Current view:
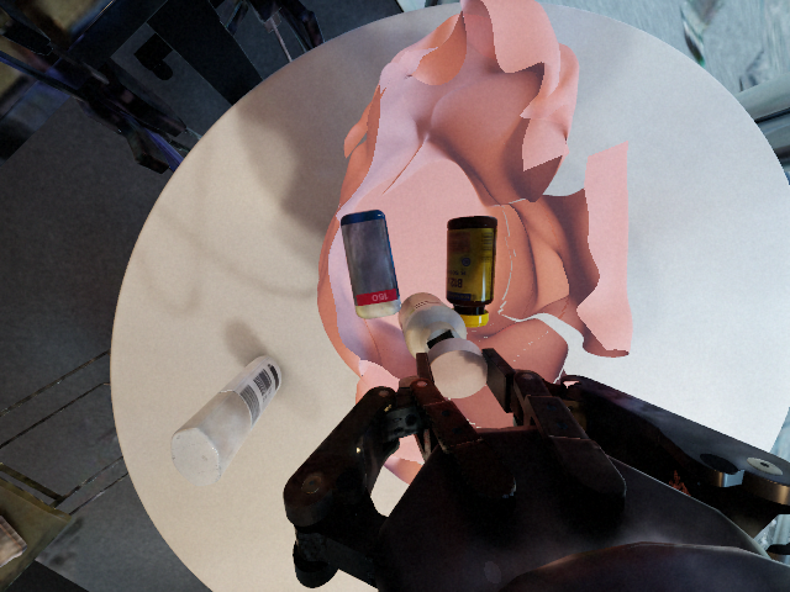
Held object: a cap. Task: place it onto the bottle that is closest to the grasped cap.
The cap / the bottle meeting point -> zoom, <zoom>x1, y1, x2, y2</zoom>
<zoom>370, 300, 500, 430</zoom>
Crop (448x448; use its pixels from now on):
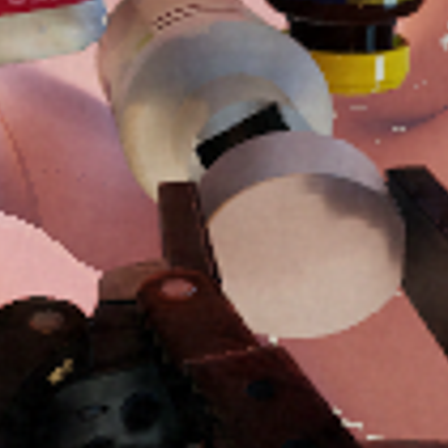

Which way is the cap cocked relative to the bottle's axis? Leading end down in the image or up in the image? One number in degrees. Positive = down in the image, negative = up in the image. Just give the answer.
-12

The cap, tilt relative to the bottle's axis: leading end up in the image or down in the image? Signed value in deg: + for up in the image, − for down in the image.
+12

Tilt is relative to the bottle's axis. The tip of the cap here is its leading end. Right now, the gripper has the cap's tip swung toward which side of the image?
Right

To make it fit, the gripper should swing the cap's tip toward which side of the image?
Left

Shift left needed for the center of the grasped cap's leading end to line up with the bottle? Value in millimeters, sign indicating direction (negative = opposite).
-1.0
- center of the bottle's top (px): (254, 162)
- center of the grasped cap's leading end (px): (287, 214)
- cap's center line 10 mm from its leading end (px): (298, 249)
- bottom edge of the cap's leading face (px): (279, 290)
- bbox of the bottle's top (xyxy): [188, 99, 320, 224]
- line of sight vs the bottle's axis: 28°
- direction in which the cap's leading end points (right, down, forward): [0.03, -0.39, 0.92]
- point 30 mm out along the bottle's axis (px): (298, 223)
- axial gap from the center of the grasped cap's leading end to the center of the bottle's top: 26.4 mm
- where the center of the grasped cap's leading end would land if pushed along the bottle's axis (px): (250, 161)
